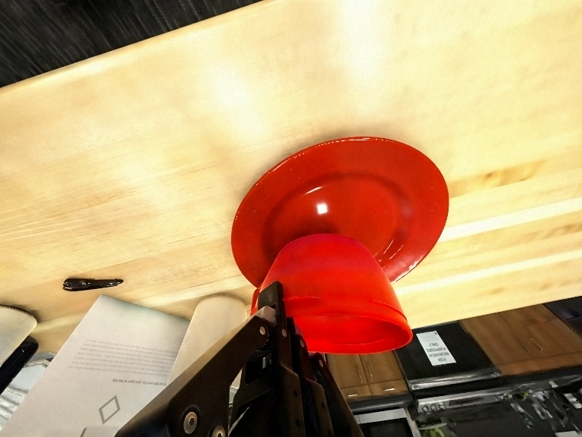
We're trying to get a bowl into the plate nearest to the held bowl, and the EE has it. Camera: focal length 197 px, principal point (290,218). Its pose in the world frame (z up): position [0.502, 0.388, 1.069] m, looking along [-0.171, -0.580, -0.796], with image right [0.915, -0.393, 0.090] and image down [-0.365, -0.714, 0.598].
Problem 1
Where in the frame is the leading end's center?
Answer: (321,259)

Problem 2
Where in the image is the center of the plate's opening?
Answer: (339,246)

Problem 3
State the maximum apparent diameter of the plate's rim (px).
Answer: 215 px

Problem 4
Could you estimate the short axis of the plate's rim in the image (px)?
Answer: 150 px

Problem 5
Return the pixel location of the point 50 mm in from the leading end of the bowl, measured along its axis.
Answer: (324,303)

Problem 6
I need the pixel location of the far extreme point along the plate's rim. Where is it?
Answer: (354,297)

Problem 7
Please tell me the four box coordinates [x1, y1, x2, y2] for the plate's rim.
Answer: [236, 143, 443, 302]

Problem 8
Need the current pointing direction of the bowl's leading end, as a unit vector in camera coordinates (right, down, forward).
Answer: [0.06, -0.73, 0.68]

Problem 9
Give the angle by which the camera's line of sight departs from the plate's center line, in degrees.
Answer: 49 degrees

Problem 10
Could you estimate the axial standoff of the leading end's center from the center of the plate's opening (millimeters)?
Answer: 15.4 mm

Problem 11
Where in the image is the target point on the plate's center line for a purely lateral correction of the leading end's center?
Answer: (343,256)

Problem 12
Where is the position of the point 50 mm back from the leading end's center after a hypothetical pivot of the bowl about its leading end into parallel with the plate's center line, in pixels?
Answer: (332,299)

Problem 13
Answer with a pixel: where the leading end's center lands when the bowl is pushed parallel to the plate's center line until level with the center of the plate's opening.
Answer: (318,249)

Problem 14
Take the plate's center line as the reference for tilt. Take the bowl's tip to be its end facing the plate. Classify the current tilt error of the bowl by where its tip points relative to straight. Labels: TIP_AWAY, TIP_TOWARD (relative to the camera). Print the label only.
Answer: TIP_TOWARD

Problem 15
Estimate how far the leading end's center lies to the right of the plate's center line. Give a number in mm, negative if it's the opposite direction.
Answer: -24.5

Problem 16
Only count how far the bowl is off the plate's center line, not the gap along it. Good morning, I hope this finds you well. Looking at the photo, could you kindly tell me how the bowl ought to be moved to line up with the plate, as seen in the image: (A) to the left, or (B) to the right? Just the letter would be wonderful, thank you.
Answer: B

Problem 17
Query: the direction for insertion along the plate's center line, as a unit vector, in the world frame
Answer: [0.00, 0.00, -1.00]

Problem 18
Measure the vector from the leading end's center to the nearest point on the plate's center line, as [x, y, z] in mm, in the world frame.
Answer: [24.1, -7.7, 0.0]

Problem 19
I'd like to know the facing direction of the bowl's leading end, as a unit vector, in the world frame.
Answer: [0.20, 0.10, -0.97]
